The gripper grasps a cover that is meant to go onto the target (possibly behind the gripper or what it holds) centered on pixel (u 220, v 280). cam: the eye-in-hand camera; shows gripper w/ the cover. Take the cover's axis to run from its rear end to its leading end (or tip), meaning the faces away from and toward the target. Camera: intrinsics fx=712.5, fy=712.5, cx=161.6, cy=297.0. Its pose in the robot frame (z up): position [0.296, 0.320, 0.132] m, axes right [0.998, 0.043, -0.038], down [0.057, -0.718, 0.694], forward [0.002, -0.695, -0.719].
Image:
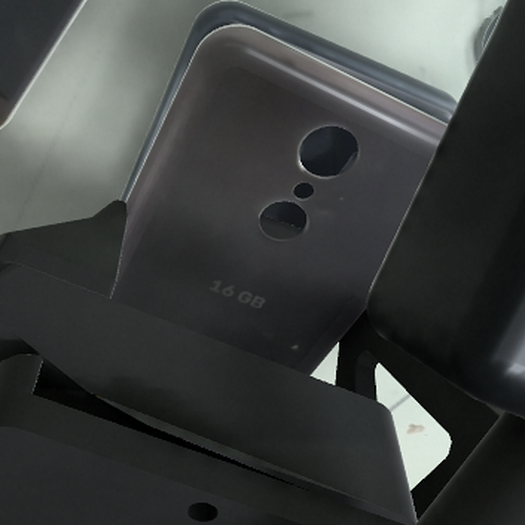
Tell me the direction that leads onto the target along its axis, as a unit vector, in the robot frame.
[0.00, 0.00, -1.00]
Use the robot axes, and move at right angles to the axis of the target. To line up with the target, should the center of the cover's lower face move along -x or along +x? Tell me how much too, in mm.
+x, 0.7 mm
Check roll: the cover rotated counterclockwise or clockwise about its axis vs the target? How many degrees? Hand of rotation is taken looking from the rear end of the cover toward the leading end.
clockwise, 2°
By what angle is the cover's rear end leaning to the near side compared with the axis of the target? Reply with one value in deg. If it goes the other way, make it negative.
+4
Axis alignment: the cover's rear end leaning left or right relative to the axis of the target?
left
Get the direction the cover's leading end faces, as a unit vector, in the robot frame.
[0.07, -0.07, -1.00]
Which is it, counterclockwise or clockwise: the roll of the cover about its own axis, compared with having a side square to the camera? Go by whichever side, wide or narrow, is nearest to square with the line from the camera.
clockwise
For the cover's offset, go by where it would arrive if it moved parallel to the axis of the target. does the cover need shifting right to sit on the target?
yes
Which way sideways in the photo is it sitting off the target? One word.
left
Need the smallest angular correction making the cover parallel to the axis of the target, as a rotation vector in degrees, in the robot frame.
[4, 4, 0]
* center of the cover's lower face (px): (218, 303)
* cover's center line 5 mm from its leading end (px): (217, 315)
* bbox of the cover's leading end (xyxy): [28, 8, 499, 478]
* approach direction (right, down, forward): [0.04, -0.69, 0.72]
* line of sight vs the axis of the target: 43°
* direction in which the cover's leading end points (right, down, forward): [0.10, -0.64, 0.76]
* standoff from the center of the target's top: 9.2 mm
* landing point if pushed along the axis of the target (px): (217, 281)
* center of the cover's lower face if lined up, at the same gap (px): (221, 302)
